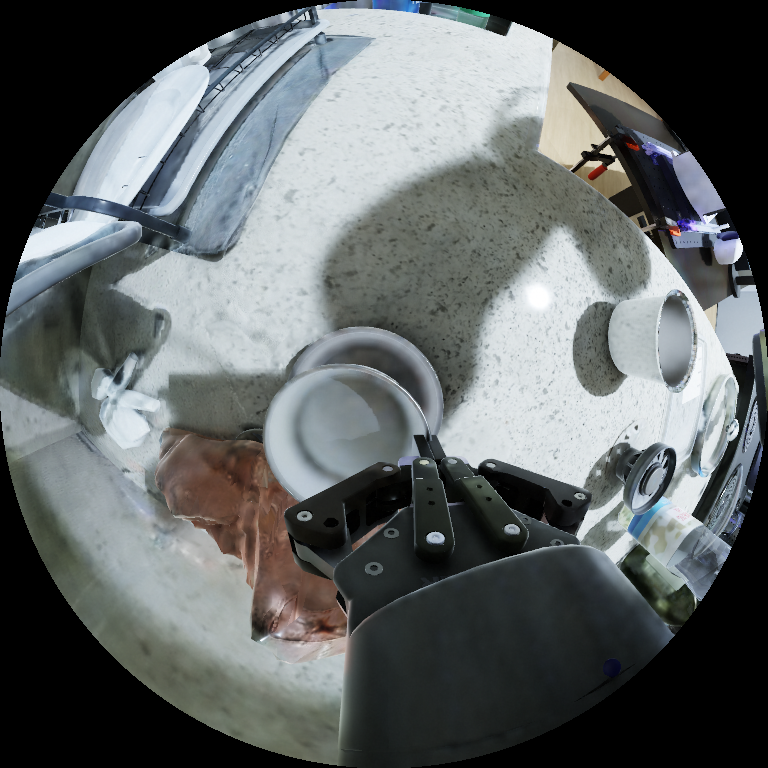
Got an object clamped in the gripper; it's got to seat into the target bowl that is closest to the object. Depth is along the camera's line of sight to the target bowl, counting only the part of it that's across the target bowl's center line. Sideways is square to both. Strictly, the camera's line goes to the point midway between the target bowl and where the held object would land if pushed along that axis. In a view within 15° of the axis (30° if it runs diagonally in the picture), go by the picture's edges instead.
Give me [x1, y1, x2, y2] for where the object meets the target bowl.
[190, 300, 510, 620]
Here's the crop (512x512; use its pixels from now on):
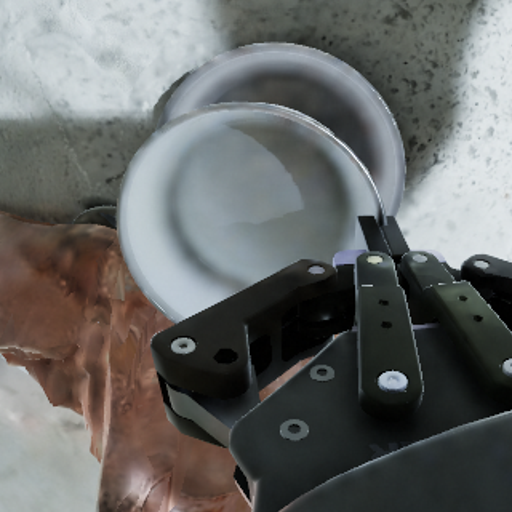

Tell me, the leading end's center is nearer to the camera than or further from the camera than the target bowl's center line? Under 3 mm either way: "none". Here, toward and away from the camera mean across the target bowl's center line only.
Further

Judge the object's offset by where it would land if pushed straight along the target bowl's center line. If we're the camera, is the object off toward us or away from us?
away from us

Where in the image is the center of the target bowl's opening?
[274, 176]

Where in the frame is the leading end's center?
[260, 205]

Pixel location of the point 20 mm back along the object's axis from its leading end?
[253, 222]

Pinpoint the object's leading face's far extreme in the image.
[231, 278]

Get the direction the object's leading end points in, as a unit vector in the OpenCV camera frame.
[0.03, -0.20, 0.98]

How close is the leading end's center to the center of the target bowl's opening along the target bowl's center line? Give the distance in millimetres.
Can't tell exactly at this size: roughly 0 to 22 mm. A closer look would help.

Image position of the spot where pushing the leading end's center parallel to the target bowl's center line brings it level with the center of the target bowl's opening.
[263, 197]

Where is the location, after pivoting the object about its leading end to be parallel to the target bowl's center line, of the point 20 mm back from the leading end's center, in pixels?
[254, 221]

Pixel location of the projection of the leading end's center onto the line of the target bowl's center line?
[271, 184]
